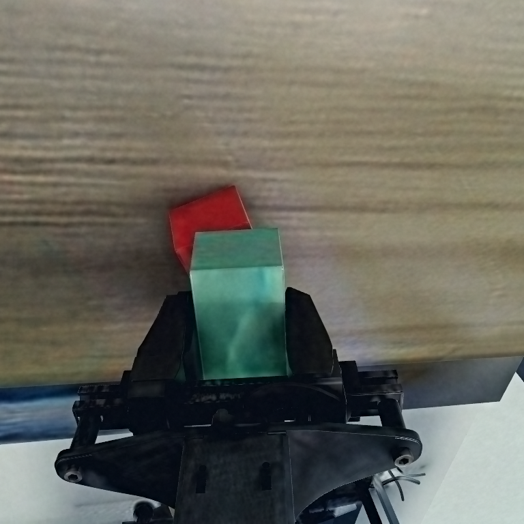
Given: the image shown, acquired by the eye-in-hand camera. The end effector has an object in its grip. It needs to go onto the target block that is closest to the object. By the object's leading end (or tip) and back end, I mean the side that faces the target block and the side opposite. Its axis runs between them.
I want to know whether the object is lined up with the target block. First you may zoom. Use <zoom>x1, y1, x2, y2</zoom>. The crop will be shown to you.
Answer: <zoom>80, 110, 350, 380</zoom>
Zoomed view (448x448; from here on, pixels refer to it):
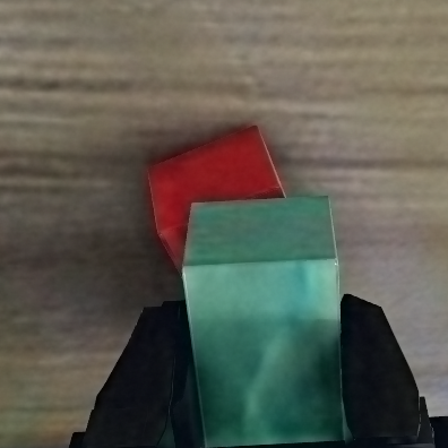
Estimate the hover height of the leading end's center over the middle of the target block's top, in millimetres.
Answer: 7.7
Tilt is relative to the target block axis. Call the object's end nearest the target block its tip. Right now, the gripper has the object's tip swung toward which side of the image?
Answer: Right
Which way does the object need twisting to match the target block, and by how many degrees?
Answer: Counterclockwise, 17°
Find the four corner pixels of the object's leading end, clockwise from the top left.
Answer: (191, 202), (329, 193), (338, 411), (217, 419)
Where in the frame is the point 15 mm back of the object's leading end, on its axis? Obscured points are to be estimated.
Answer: (269, 350)
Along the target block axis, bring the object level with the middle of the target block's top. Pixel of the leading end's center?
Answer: (263, 294)
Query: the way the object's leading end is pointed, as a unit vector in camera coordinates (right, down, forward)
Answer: [-0.03, -0.48, 0.88]
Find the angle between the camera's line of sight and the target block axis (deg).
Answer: 39
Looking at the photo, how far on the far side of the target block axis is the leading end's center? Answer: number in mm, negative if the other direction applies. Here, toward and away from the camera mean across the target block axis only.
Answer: -2.8
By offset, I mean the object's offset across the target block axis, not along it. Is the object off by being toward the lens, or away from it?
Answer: Toward the lens, 2.8 mm.
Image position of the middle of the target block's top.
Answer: (263, 303)
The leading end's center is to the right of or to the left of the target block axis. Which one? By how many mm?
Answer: 0.7 mm right
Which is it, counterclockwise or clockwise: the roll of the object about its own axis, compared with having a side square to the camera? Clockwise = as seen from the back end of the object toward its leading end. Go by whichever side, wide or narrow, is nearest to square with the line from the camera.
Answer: Counterclockwise
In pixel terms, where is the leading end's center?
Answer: (269, 313)
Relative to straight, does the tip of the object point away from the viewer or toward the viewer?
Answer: away
